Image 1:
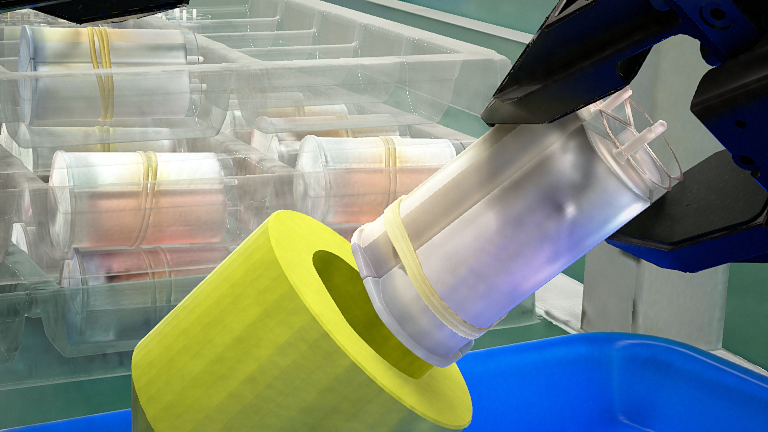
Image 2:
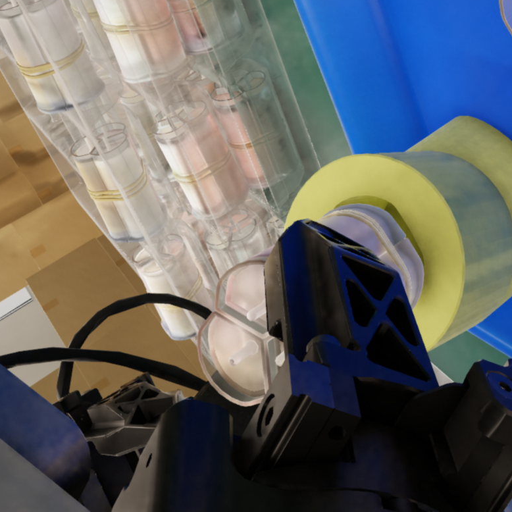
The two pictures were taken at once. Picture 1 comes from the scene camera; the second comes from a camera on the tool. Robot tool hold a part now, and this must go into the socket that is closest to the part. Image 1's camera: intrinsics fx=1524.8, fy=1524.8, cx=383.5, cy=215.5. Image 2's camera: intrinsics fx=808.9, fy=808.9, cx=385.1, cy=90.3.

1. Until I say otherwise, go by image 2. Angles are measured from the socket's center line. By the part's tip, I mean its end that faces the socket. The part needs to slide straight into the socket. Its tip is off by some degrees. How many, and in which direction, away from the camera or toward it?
8 degrees, away from the camera.
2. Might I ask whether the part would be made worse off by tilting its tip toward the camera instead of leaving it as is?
No
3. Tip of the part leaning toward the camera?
No
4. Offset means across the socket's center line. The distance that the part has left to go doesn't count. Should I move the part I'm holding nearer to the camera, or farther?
I should move it farther.
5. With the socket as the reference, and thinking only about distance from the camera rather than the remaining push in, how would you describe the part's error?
Closer to the camera than the target
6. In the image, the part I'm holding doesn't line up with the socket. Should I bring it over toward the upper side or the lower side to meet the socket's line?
upper
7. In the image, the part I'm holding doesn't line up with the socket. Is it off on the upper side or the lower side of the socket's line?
lower
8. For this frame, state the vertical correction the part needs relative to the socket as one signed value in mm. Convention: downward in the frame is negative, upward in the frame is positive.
+2.0 mm
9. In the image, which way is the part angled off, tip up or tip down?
Tip up
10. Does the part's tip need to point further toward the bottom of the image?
Yes
